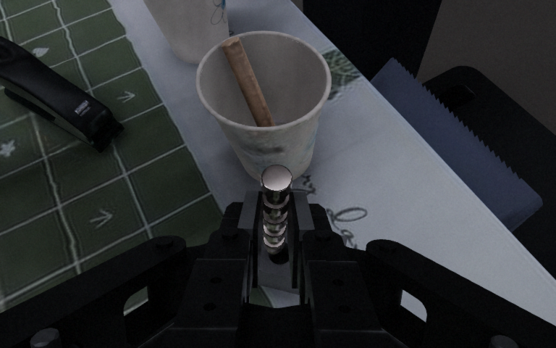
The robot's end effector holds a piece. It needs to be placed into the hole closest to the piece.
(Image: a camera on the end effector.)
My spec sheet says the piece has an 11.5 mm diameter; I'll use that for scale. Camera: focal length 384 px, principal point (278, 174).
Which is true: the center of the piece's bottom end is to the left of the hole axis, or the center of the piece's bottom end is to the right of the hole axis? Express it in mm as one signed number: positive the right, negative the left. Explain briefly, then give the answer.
Leading end at (273, 247), hole at (280, 252)
Gap along the axis ≈ 2.5 mm
Pushed straight in, it lands at (274, 249)
Its miss has a component of 4.9 px to the left
Scale that way ≈ 1.83 px/mm
Offset = 4.9 / 1.83 = 2.7 mm
Answer: -2.7
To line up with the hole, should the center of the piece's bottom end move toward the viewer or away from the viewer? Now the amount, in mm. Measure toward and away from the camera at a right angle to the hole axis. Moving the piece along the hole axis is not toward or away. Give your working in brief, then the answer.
Leading end at (273, 247), hole at (280, 252)
Gap along the axis ≈ 2.5 mm
Pushed straight in, it lands at (274, 249)
Its miss has a component of 5.0 px away from the viewer
Scale that way ≈ 1.77 px/mm
Offset = 5.0 / 1.77 = 2.8 mm
Answer: 2.8 mm toward
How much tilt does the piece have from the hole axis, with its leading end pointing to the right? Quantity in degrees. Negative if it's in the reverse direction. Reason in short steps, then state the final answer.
Leading end at (273, 247)
50 mm back along its center line: (275, 210)
If it were straight, that would be at (263, 209)
The difference has a component of 11.0 px to the right
At about 2.33 px/mm, that's 11.0 / 2.33 = 4.7 mm
Its tail end leans asin(4.7 / 50) = 5° that way, so its leading end points to the left
Answer: -5
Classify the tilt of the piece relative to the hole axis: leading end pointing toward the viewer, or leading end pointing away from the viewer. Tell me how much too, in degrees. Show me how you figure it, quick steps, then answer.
If it were straight, the piece would be seen about 19° from end-on
It's seen about 18° from end-on
Its tail end leans 19 - 18 = 1° toward the viewer, so its leading end points away from the viewer
Answer: 1 degree away
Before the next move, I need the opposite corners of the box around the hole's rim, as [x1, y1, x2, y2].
[268, 241, 291, 264]
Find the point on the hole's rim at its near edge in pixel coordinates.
(282, 264)
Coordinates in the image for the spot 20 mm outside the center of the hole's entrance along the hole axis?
(277, 240)
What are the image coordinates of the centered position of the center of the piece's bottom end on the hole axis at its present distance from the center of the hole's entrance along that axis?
(279, 251)
